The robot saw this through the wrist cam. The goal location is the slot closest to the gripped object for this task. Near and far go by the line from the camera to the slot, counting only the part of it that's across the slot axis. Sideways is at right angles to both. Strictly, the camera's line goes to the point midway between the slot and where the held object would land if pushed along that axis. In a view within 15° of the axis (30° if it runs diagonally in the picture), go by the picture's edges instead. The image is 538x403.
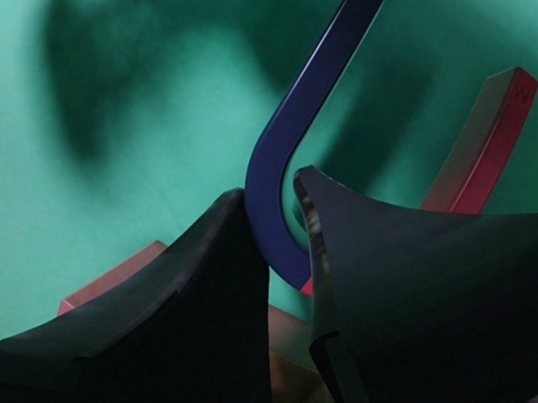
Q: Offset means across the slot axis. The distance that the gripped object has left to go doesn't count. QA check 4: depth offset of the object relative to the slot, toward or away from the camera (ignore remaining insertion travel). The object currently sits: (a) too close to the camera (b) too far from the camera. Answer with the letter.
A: b
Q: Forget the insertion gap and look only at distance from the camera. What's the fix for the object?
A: Move it toward the camera.
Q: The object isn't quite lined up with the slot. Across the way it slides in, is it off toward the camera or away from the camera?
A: away
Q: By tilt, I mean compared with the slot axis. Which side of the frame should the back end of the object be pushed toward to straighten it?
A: Left
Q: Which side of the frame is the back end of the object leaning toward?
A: Right
